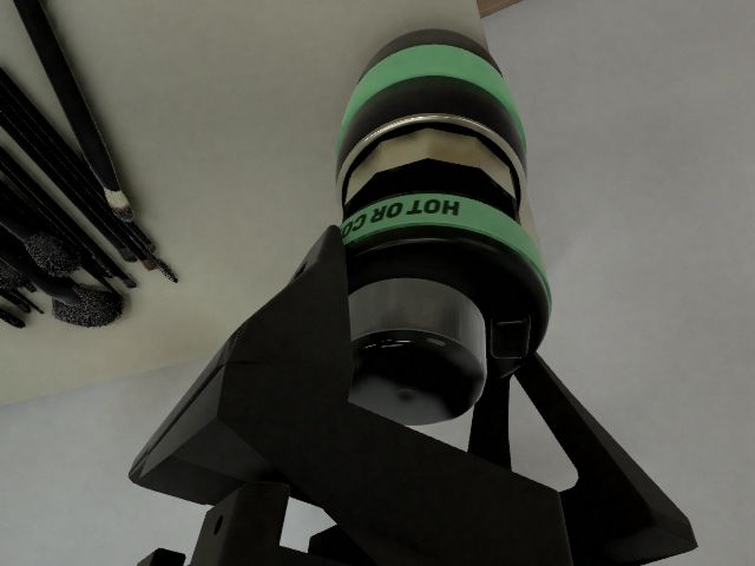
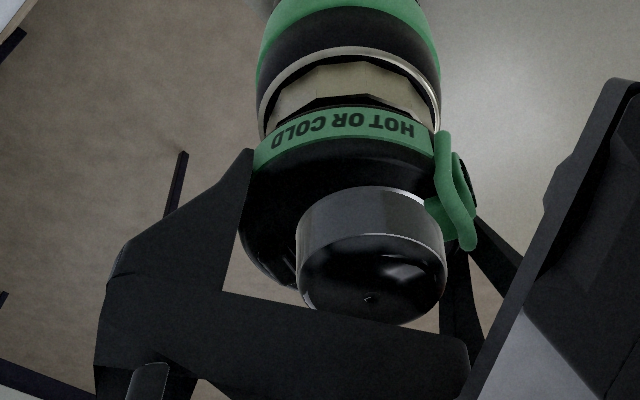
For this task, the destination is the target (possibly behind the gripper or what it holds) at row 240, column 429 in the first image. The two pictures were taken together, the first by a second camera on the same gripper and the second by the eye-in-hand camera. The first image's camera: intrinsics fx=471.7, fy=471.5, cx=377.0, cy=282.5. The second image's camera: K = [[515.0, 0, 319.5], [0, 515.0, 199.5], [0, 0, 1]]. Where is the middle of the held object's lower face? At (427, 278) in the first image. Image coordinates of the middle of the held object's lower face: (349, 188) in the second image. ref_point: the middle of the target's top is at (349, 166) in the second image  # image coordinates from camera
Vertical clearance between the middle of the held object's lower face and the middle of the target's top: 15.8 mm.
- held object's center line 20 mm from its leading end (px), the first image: (426, 322)
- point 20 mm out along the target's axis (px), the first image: (429, 278)
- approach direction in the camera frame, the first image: [0.08, -0.69, 0.72]
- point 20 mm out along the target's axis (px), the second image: (351, 204)
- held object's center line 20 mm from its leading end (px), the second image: (350, 230)
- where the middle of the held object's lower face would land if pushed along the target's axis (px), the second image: (348, 159)
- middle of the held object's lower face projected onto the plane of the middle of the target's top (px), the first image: (427, 248)

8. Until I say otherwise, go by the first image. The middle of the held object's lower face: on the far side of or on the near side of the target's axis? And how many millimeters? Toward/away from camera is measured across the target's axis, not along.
4 mm to the far side

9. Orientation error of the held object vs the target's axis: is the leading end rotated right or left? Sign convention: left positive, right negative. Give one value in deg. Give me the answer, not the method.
0

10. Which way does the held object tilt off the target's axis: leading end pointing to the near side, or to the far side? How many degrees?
0°
